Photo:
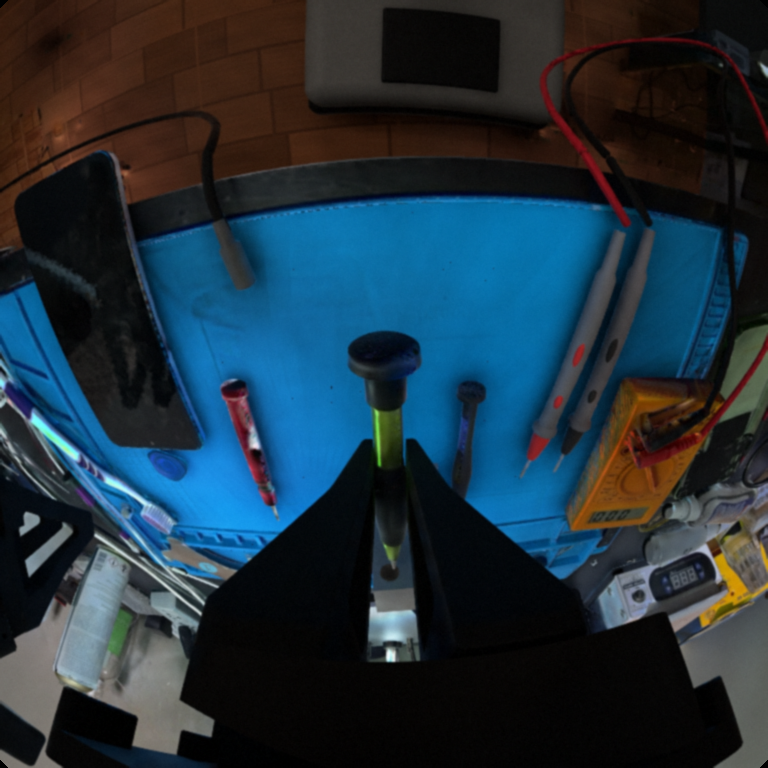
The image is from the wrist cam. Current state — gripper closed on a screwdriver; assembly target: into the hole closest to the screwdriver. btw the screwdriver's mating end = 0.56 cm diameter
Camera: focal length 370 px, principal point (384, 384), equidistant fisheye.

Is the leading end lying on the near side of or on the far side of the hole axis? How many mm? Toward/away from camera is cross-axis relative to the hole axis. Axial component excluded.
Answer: 0.4 mm to the far side
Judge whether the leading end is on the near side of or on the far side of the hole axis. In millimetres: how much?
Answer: 0.4 mm to the far side
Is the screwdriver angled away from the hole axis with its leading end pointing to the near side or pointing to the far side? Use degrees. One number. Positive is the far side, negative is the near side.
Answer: -1
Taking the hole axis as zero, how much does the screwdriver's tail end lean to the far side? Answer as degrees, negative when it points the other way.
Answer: 1
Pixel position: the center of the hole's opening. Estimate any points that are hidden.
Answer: (389, 572)
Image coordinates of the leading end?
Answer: (394, 568)
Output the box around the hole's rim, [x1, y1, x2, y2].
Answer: [379, 563, 399, 581]
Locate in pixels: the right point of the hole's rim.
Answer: (399, 571)
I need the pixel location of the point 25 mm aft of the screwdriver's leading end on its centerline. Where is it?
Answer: (392, 540)
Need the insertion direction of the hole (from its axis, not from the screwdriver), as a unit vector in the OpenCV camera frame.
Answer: [0.05, 0.81, 0.58]
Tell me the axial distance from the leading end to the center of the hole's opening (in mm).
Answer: 3.2
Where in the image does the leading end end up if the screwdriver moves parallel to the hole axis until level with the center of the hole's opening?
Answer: (394, 571)
